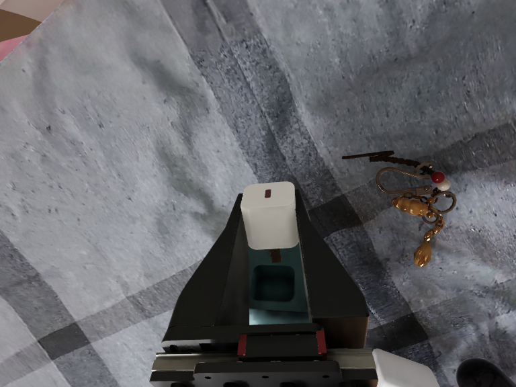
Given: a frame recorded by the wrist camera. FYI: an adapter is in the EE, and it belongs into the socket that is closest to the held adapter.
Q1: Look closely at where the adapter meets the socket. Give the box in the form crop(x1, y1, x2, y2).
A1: crop(200, 180, 350, 330)
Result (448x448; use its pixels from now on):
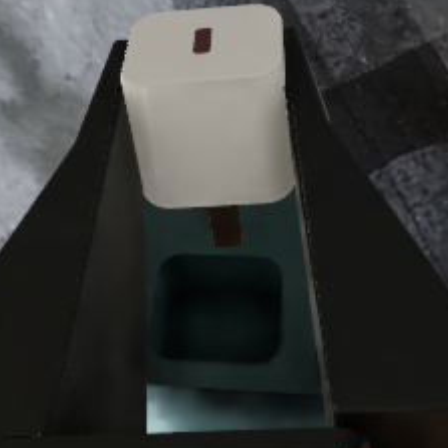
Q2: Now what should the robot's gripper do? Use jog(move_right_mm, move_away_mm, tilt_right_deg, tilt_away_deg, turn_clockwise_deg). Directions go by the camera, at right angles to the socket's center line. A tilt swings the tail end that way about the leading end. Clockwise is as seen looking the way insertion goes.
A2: jog(-6.0, -7.0, -2, -14, 4)
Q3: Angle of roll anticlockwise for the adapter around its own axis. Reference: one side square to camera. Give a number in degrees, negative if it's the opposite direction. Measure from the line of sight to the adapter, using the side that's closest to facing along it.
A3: -7
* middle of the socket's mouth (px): (216, 306)
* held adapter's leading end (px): (228, 222)
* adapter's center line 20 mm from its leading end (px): (218, 147)
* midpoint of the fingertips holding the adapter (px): (214, 83)
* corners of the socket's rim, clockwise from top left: (160, 253), (283, 257), (279, 365), (145, 358)
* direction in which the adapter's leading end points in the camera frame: [0.14, 0.85, 0.51]
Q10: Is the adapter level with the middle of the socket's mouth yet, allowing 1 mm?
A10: no
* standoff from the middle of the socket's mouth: 20.3 mm
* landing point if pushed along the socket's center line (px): (237, 272)
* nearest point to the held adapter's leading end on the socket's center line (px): (206, 257)
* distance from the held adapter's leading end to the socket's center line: 9.2 mm
